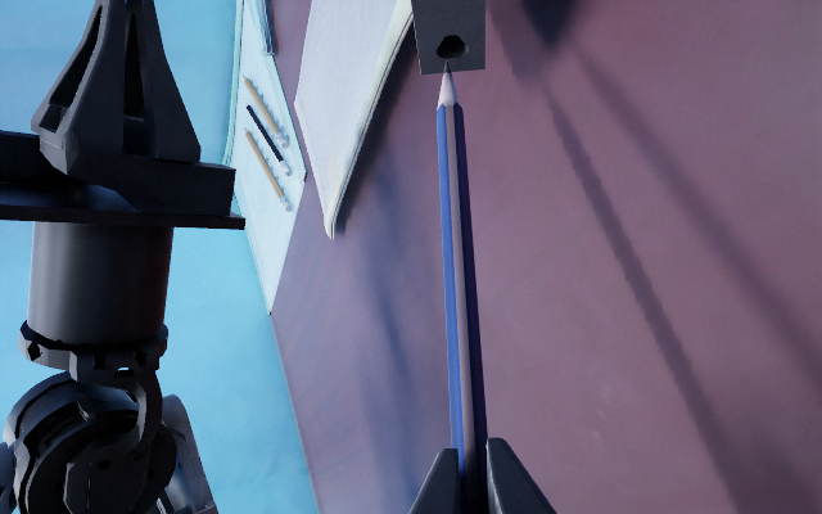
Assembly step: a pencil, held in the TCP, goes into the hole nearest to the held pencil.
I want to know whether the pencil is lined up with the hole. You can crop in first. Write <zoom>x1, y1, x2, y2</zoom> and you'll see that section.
<zoom>360, 0, 540, 180</zoom>
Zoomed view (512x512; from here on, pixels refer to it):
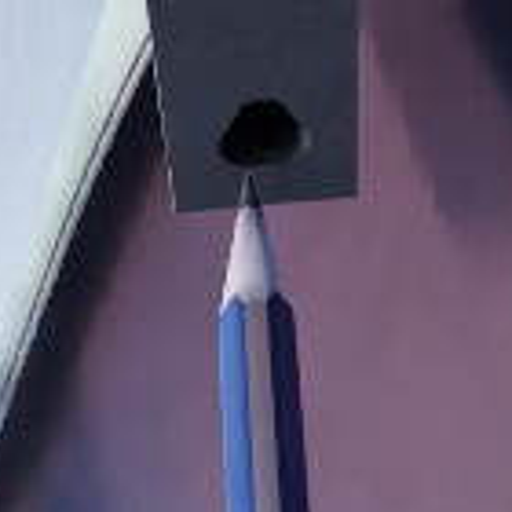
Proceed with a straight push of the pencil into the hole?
Not yet. Swing the pencil's tail end 5° farther from the camera, pivoting on its leading end. Shift the pencil 1.7 mm right and 2.4 mm closer to the camera. Then slide it straight in.
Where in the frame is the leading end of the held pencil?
(247, 173)
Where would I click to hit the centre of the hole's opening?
(263, 137)
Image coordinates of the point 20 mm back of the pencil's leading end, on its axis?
(256, 323)
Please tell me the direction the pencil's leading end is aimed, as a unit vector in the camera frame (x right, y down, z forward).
[-0.01, -0.86, 0.50]
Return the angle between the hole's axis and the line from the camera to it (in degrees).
45
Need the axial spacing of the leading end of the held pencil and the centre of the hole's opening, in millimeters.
2.3
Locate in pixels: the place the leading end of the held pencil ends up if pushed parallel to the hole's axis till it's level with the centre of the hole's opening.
(247, 155)
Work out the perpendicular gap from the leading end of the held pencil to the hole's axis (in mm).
2.9
